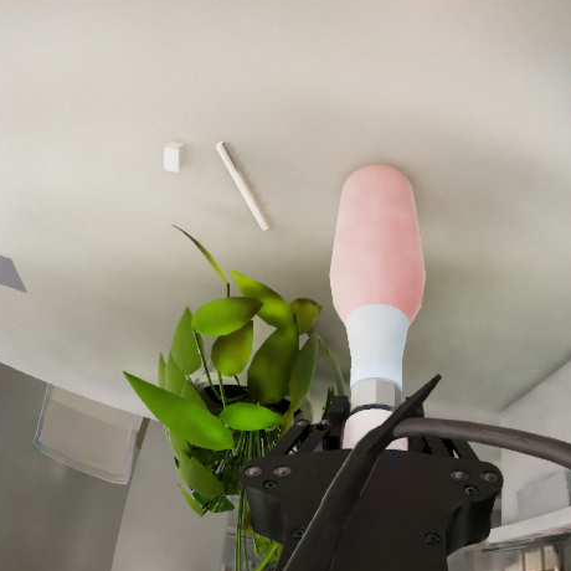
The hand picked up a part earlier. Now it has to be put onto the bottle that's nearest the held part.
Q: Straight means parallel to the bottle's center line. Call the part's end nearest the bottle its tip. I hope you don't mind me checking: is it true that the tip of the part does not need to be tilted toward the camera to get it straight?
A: No
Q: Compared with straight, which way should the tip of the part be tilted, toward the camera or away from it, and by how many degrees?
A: Toward the camera, 15°
